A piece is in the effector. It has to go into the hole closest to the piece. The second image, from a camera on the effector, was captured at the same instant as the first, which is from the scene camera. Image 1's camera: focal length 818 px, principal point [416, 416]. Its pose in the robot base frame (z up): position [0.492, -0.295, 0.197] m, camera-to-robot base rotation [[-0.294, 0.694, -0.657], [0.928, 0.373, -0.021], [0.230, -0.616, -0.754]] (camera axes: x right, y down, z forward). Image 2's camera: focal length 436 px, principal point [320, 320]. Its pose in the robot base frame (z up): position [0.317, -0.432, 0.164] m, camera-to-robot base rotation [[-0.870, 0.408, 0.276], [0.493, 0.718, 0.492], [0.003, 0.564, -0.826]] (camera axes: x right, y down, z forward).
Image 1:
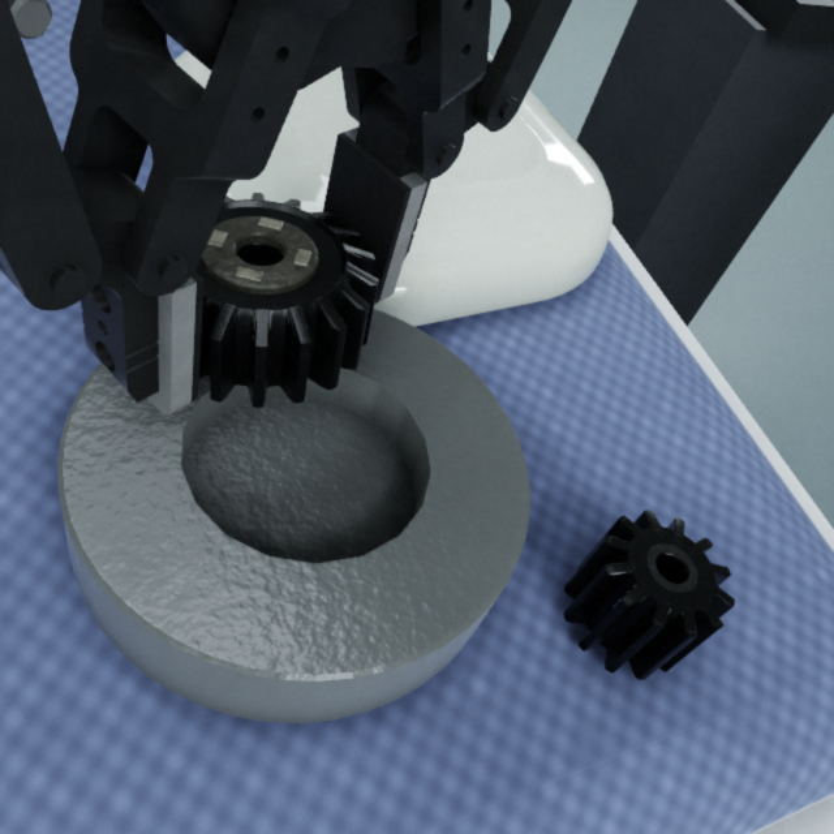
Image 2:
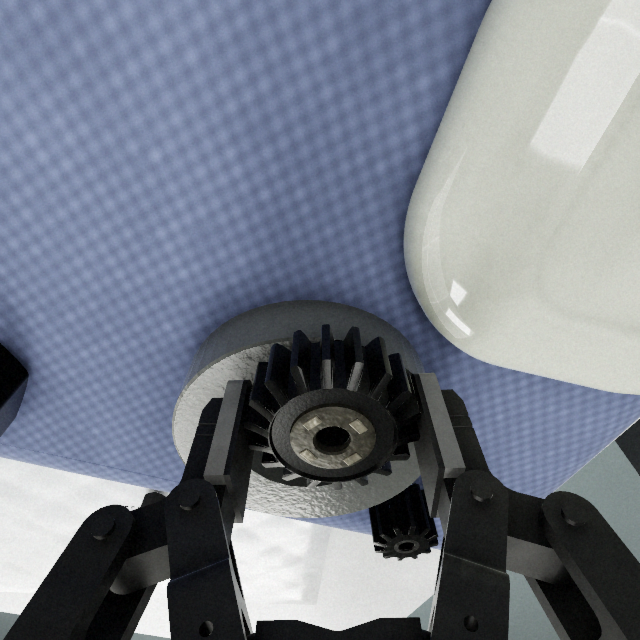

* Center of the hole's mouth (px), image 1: [309, 451]
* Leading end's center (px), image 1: [256, 326]
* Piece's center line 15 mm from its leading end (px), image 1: [259, 276]
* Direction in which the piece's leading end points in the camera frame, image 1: [-0.18, 0.65, 0.73]
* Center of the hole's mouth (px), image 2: [306, 444]
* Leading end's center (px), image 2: [331, 390]
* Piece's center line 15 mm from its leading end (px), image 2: [332, 422]
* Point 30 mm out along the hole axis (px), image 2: [304, 517]
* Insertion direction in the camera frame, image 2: [0.00, -0.56, 0.83]
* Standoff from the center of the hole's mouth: 5.0 mm
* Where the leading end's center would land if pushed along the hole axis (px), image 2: [331, 380]
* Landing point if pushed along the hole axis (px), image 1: [254, 340]

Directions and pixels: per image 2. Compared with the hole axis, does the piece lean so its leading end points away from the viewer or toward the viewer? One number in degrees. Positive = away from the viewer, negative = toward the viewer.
4

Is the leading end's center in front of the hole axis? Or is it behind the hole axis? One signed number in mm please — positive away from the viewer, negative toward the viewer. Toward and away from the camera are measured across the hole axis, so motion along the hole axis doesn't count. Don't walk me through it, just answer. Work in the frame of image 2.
-32.9

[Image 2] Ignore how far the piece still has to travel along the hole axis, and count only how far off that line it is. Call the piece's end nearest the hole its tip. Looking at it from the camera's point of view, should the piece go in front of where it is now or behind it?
behind

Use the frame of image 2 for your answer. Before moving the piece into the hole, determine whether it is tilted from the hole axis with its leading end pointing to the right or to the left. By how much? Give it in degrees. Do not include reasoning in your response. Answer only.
Right, 1 degree

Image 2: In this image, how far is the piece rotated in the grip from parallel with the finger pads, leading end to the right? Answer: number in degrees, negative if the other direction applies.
0
